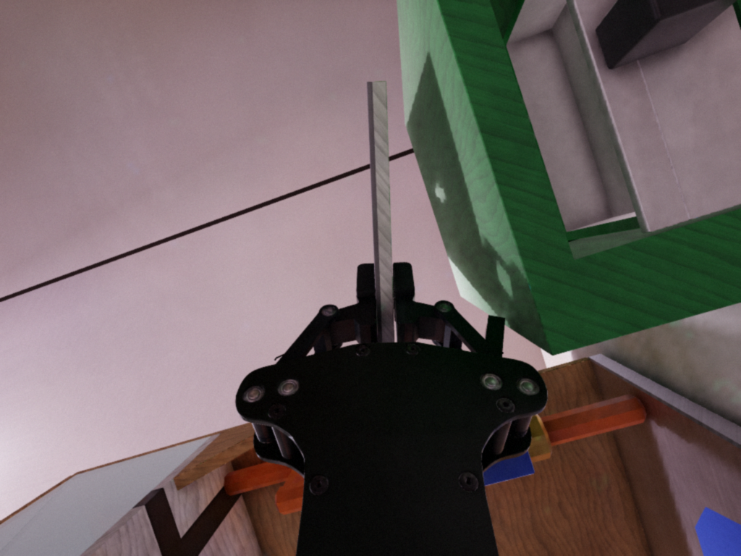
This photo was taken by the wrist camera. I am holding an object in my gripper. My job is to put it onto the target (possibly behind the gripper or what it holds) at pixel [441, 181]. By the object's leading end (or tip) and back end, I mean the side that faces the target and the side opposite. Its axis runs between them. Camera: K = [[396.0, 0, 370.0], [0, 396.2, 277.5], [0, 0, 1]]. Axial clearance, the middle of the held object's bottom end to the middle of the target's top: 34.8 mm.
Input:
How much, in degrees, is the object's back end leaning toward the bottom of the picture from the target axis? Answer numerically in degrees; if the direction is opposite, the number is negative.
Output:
-16
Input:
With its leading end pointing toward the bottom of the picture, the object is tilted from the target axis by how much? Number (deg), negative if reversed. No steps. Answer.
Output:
+16
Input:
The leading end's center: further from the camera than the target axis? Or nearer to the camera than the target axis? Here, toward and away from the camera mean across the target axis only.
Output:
further
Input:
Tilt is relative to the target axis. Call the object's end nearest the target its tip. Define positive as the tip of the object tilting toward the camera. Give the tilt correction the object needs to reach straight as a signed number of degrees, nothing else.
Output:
2
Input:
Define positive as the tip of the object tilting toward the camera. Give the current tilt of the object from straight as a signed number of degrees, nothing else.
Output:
-2
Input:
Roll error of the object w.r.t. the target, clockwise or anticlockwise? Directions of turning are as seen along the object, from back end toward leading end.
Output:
clockwise
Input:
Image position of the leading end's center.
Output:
(386, 220)
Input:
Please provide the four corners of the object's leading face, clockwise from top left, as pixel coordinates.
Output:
(386, 80), (395, 370), (387, 278), (382, 141)
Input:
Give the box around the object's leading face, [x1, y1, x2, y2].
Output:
[382, 80, 395, 370]
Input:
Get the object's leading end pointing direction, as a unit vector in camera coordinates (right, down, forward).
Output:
[1.00, -0.04, -0.03]
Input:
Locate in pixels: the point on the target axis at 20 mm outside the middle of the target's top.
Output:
(406, 194)
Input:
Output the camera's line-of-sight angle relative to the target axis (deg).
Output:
83 deg
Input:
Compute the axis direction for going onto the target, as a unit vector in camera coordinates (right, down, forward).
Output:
[0.95, -0.30, -0.11]
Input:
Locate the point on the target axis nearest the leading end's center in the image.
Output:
(380, 203)
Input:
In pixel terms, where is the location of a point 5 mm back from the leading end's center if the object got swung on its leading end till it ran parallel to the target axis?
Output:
(378, 222)
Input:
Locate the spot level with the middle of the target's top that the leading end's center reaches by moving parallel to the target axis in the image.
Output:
(443, 201)
